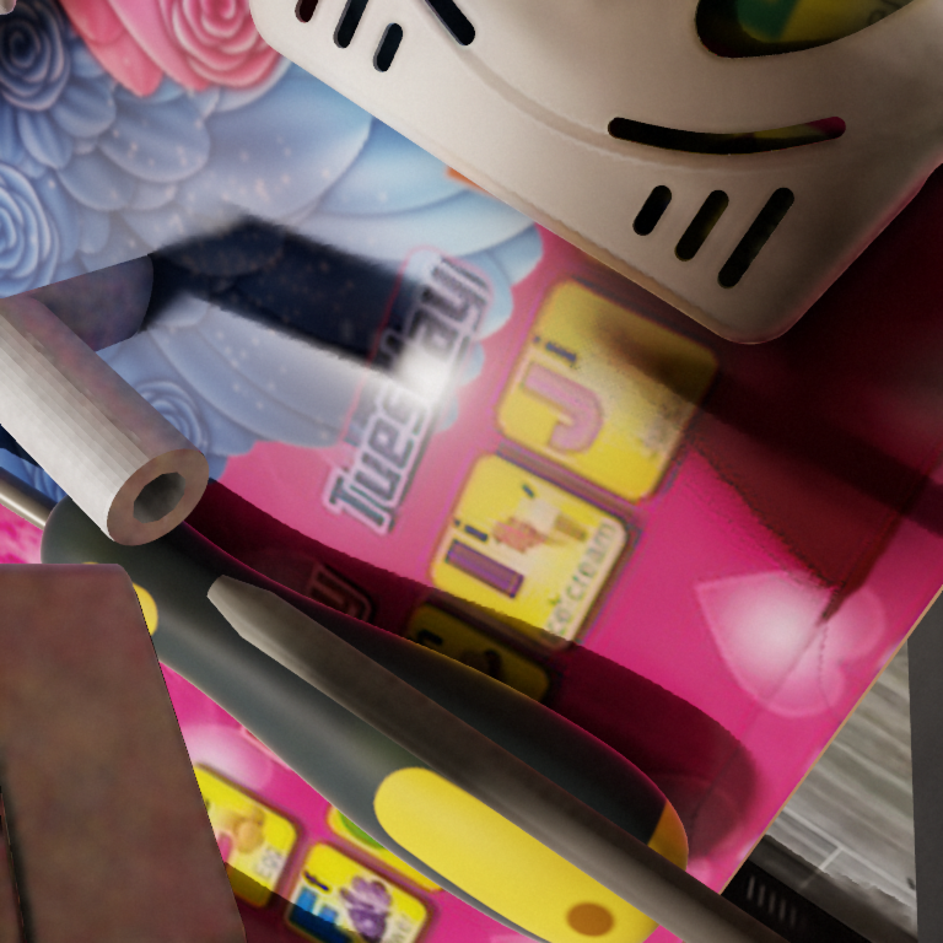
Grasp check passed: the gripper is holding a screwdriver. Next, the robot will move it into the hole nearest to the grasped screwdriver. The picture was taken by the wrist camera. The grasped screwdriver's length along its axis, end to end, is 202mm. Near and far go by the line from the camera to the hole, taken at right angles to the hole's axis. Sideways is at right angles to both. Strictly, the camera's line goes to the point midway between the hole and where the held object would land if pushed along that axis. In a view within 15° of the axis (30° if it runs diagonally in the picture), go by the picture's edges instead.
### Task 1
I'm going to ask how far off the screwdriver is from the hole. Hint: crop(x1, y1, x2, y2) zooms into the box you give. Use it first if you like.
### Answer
crop(0, 350, 520, 870)
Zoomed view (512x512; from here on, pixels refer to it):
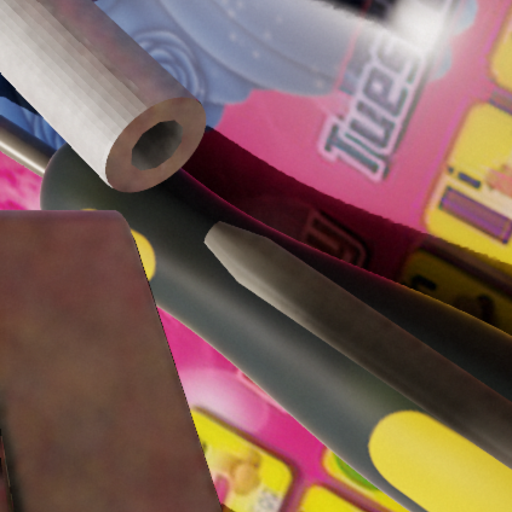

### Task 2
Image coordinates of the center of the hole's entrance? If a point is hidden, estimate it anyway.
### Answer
(157, 145)

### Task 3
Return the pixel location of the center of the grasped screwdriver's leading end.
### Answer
(212, 232)

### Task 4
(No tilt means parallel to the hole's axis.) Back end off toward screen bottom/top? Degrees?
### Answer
Toward screen top, 10°

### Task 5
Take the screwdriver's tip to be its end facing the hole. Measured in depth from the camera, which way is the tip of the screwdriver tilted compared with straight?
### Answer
Toward the camera

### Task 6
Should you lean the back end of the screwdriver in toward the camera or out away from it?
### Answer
toward

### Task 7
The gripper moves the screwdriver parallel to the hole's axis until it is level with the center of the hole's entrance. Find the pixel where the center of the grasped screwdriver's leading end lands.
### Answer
(100, 119)

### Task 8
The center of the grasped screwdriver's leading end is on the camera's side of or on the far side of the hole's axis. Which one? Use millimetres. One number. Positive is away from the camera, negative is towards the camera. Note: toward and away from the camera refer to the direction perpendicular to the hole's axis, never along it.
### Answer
-13.0

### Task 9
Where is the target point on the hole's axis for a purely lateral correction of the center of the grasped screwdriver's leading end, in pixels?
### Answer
(263, 250)

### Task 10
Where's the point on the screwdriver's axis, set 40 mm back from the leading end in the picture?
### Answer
(495, 426)

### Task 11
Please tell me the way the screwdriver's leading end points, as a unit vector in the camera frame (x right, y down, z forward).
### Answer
[-0.83, -0.53, 0.15]
